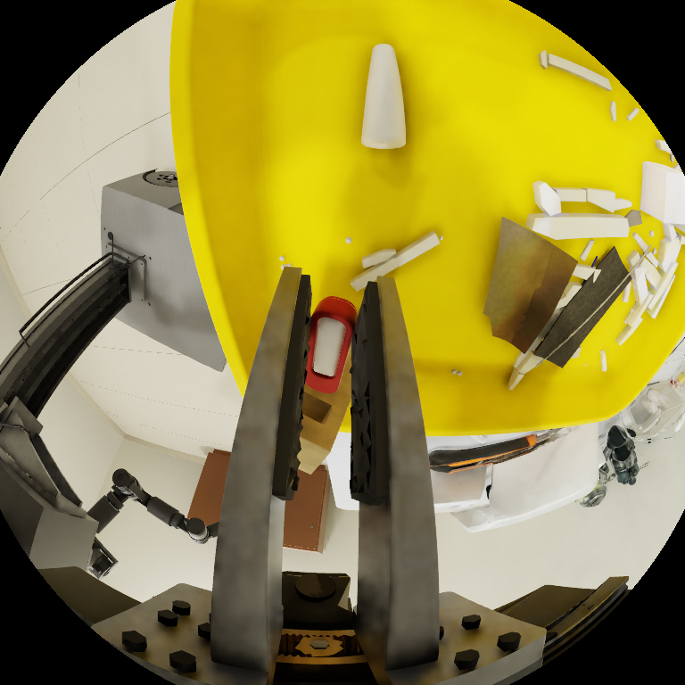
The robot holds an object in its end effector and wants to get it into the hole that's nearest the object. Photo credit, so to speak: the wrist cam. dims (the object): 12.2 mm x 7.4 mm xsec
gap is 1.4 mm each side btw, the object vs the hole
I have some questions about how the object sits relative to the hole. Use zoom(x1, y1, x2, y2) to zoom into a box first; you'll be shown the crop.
zoom(240, 280, 410, 450)
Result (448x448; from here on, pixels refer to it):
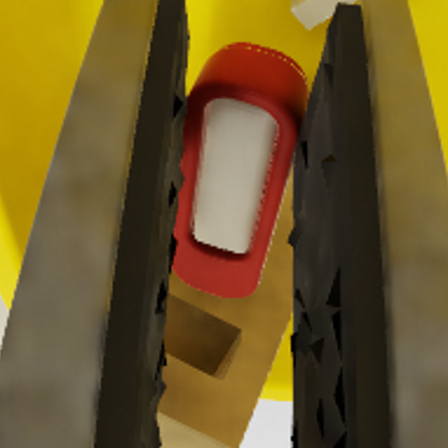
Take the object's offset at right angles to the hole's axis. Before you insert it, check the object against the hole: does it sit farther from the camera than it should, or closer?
Farther
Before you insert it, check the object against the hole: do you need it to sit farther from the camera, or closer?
Closer
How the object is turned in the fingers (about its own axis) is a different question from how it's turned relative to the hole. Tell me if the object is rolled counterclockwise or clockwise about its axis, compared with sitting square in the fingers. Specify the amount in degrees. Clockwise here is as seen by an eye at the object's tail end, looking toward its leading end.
14° clockwise
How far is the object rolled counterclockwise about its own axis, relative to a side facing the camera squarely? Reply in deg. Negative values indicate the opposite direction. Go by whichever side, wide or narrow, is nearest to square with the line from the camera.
-8
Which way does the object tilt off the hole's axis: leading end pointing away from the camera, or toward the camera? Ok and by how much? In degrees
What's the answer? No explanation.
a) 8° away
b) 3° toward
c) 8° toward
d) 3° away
a
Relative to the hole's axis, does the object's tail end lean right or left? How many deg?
8° left
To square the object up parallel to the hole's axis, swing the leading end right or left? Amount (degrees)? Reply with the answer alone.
8° left
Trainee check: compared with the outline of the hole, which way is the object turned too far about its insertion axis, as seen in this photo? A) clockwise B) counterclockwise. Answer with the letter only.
B
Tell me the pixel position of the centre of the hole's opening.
x=190, y=334
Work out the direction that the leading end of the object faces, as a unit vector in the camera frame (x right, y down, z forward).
[-0.16, 0.65, 0.74]
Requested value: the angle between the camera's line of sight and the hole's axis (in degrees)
34
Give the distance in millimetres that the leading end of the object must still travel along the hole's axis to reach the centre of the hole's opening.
13.6 mm
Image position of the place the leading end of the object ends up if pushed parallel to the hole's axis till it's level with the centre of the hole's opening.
x=192, y=323
